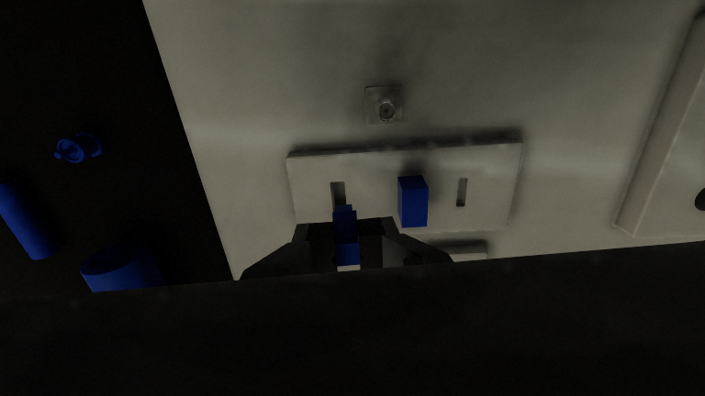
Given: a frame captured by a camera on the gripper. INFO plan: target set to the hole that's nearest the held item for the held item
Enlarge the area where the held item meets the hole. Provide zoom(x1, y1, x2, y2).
zoom(280, 150, 430, 300)
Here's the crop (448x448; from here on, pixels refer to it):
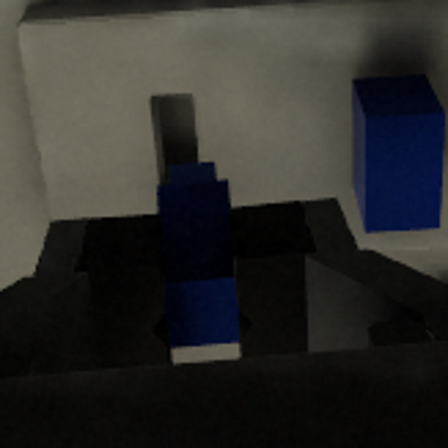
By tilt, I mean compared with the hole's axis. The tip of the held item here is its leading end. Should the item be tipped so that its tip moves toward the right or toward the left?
Its tip should move toward the right.
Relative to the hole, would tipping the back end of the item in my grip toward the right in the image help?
No
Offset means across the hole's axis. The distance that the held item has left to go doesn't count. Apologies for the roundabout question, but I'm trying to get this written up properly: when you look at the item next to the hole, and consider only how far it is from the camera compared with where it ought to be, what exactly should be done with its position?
Move it farther from the camera
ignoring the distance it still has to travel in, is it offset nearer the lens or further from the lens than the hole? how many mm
nearer the lens, 0.8 mm
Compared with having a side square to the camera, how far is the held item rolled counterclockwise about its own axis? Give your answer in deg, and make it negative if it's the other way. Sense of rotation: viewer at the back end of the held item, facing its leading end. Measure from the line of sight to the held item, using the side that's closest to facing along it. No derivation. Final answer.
+2.3
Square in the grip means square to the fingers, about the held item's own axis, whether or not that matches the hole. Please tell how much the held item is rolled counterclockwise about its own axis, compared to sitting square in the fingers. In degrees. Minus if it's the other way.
+0.4
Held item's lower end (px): [197, 218]
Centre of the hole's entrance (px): [176, 144]
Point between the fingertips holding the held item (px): [198, 252]
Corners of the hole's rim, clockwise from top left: [149, 95], [192, 93], [202, 191], [160, 194]
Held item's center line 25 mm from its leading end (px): [202, 312]
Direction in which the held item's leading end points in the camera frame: [-0.04, -0.39, 0.92]
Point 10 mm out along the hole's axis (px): [173, 172]
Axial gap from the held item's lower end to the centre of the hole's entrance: 25.3 mm
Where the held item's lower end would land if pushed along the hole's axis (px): [202, 143]
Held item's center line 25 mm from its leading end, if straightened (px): [191, 323]
